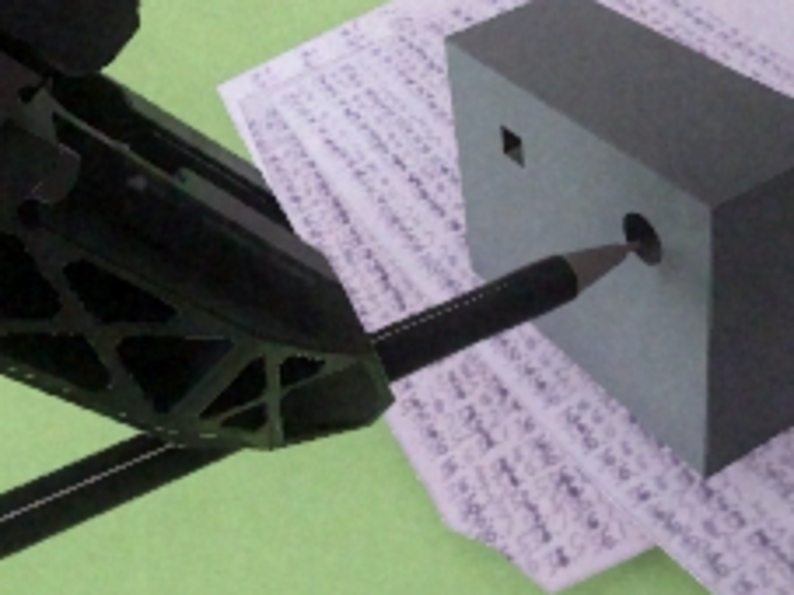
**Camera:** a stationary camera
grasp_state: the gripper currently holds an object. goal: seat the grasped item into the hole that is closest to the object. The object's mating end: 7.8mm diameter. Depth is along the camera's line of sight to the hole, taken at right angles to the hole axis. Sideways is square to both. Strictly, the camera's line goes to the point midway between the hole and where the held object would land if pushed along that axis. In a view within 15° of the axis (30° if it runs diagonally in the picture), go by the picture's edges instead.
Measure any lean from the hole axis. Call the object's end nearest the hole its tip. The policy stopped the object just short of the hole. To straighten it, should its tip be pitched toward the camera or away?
Its tip should be pitched toward the camera.
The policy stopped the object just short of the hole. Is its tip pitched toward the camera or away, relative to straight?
Its tip is pitched away from the camera.
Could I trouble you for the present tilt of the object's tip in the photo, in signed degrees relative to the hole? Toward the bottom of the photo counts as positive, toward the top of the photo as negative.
+3°
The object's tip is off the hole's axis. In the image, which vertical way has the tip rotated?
Down
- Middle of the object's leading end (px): (639,243)
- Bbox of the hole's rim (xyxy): [623, 212, 662, 265]
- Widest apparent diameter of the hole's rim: 59 px
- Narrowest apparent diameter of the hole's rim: 30 px
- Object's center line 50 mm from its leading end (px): (377,359)
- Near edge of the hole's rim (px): (656,231)
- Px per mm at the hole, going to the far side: 3.2
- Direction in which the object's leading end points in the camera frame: [0.87, -0.29, 0.40]
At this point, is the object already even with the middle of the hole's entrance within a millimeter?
Yes
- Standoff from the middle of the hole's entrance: 0.7 mm
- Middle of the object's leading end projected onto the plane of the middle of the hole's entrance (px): (643,241)
